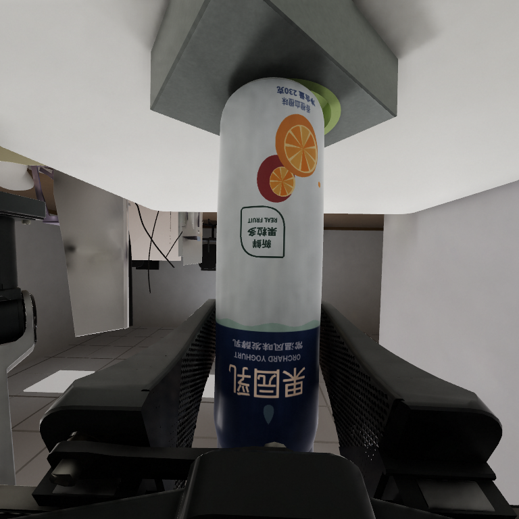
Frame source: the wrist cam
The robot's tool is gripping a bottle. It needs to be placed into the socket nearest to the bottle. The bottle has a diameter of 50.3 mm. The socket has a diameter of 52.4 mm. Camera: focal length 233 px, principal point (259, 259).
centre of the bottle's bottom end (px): (272, 111)
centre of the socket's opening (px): (282, 120)
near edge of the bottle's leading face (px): (271, 73)
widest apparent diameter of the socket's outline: 96 px
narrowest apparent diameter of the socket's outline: 57 px
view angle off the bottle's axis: 53°
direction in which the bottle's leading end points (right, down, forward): [0.02, -1.00, 0.07]
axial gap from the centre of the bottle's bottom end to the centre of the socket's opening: 3 mm
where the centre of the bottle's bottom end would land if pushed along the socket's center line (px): (272, 104)

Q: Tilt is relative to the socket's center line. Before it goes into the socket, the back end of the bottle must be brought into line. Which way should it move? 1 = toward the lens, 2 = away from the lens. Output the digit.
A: 2

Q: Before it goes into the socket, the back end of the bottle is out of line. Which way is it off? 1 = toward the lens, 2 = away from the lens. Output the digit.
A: 1

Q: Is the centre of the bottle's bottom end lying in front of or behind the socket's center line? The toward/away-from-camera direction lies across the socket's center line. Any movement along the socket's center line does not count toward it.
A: in front

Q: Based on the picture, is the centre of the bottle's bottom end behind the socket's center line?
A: no
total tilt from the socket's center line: 5°
